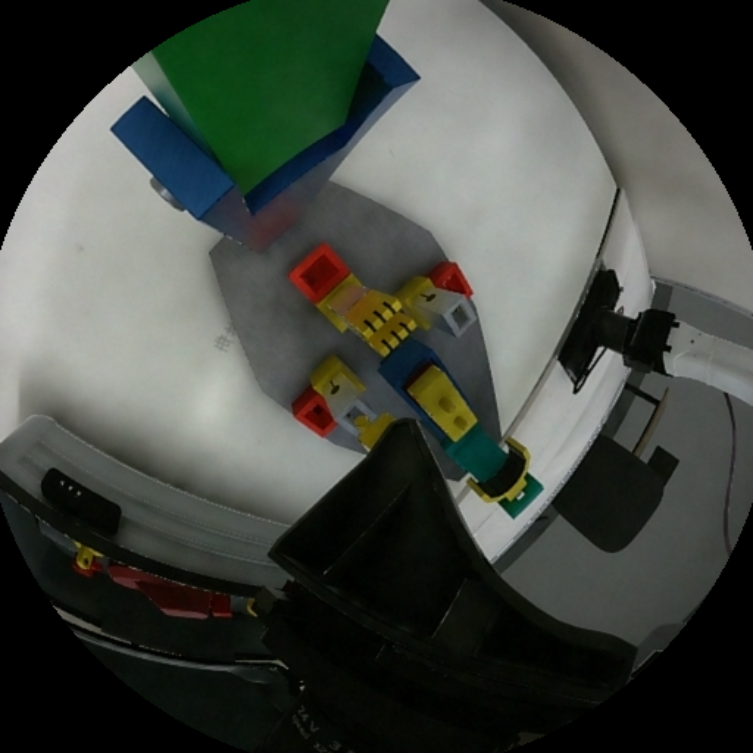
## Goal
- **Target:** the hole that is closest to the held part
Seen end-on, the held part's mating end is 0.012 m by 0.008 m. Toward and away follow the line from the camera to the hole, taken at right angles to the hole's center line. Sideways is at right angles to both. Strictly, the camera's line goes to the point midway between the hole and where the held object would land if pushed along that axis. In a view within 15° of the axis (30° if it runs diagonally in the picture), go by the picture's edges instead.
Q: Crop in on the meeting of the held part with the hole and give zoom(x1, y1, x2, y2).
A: zoom(290, 350, 440, 500)
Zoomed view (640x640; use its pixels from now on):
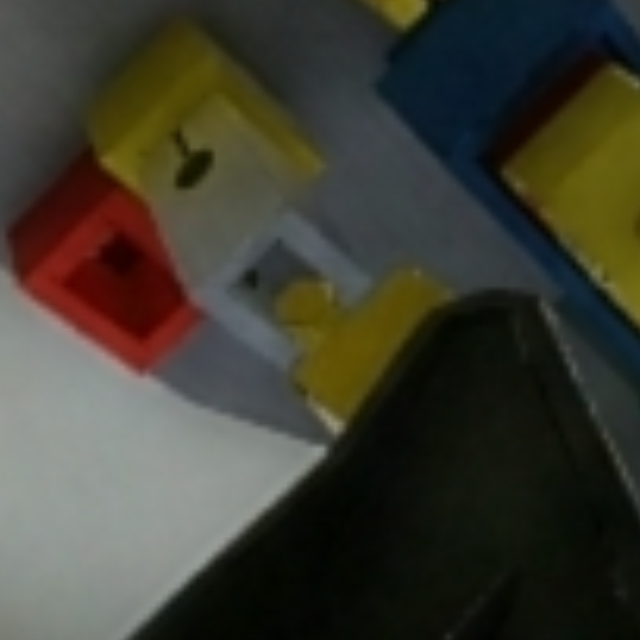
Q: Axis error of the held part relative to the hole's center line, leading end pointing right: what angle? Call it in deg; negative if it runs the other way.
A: -15
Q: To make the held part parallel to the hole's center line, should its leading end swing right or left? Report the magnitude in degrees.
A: right, 15°
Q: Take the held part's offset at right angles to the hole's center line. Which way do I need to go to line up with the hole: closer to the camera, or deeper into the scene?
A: Deeper into the scene.
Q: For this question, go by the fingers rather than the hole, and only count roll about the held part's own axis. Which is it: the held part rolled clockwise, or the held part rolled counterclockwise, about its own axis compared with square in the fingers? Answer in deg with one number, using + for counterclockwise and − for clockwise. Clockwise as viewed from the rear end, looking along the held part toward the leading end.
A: 0
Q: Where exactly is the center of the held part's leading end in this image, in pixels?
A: [307, 316]
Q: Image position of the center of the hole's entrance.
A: [285, 291]
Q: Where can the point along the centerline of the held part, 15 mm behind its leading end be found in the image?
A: [366, 359]
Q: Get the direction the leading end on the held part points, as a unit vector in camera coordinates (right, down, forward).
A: [-0.55, -0.24, 0.80]
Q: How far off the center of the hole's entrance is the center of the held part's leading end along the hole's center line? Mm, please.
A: 14 mm
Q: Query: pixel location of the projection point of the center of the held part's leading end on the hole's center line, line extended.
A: [315, 344]
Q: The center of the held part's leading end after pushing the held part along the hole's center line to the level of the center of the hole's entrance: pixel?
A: [277, 264]
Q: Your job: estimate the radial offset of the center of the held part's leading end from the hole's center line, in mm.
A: 5 mm
